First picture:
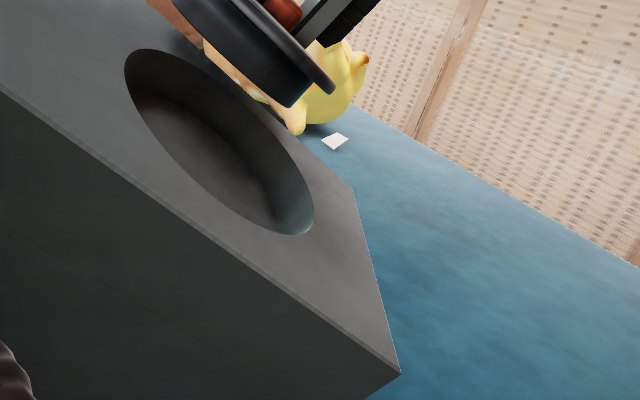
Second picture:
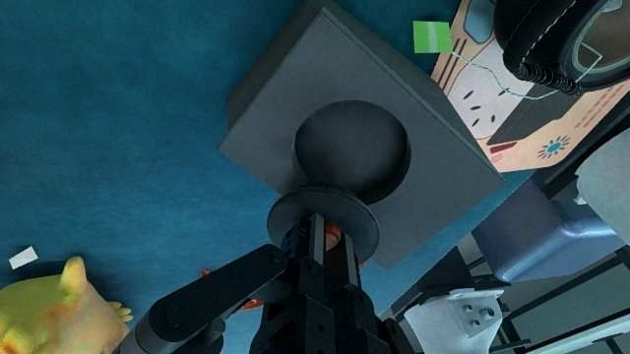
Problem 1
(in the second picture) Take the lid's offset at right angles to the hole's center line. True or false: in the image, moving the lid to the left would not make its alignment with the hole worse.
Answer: False
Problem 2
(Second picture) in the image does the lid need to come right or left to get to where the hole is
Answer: right
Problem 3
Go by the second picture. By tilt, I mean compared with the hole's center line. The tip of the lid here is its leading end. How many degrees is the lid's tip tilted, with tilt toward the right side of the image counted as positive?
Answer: 5°
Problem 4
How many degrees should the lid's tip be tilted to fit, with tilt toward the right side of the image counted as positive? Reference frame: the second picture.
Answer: -5°
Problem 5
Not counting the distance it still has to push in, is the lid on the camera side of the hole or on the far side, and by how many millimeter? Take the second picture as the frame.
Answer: On the far side, 33 mm.
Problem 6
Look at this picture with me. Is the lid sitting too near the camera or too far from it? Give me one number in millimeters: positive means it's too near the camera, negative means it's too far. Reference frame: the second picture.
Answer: -33 mm
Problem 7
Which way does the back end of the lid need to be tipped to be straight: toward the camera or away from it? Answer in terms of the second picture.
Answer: The back end needs to be tipped toward the camera.
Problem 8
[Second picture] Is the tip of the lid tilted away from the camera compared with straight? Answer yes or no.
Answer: no
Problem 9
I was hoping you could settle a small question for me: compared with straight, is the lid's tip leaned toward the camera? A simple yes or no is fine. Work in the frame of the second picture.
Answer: Yes
